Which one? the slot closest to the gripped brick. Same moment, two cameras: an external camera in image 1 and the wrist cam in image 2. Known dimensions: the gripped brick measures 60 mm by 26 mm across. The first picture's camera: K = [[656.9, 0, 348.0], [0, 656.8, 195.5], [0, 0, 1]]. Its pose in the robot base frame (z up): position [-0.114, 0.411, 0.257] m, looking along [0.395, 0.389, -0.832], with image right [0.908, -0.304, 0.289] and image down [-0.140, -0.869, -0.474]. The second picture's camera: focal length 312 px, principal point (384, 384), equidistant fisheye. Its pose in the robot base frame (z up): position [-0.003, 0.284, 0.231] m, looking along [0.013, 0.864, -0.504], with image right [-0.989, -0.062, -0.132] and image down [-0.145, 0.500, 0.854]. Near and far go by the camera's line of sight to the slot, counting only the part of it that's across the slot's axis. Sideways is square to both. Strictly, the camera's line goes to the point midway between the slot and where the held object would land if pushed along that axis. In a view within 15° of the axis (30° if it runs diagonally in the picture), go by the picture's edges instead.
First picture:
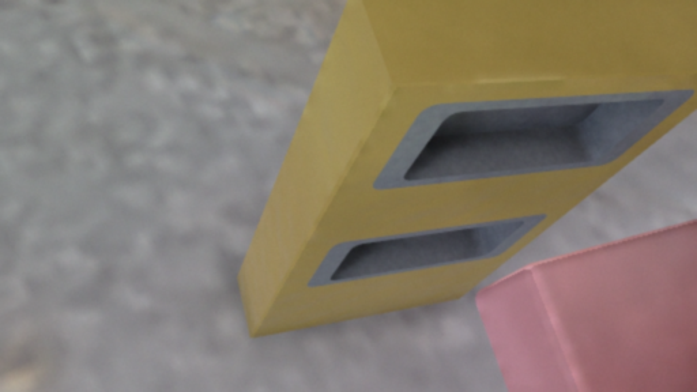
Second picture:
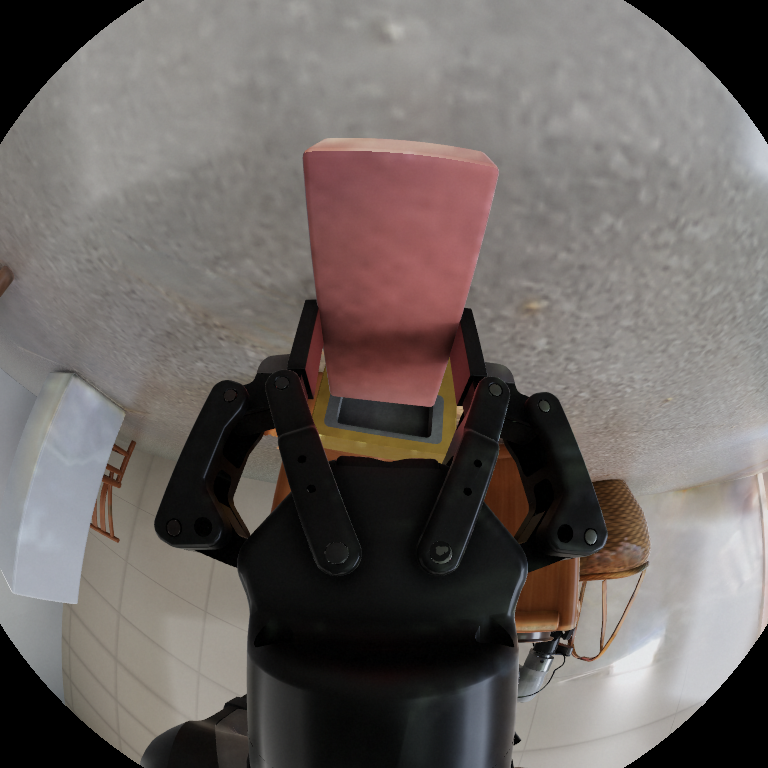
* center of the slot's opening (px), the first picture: (534, 140)
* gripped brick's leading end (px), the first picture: (598, 250)
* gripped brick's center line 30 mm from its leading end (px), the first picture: (653, 376)
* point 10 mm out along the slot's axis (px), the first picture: (549, 174)
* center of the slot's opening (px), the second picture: (386, 410)
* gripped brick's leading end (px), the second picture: (383, 385)
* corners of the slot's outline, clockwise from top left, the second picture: (343, 383), (433, 398), (431, 438), (335, 422)
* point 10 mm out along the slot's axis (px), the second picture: (388, 404)
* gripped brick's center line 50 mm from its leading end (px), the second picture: (388, 321)
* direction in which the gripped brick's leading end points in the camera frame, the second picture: [-0.05, 0.59, 0.80]
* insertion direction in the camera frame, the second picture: [-0.10, 0.49, 0.86]
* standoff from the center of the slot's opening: 30.7 mm
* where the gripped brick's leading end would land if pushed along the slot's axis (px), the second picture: (379, 407)
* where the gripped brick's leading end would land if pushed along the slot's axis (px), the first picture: (548, 141)

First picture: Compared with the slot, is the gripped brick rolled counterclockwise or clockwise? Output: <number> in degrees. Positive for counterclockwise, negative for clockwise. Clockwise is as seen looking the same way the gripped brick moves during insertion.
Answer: 1

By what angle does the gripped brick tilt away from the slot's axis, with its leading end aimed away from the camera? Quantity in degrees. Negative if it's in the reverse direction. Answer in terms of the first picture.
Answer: -7

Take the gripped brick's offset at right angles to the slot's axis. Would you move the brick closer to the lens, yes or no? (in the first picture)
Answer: Yes

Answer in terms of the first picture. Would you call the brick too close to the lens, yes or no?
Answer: No

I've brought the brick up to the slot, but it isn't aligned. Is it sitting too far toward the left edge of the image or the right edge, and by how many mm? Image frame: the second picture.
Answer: The left edge, 5.2 mm
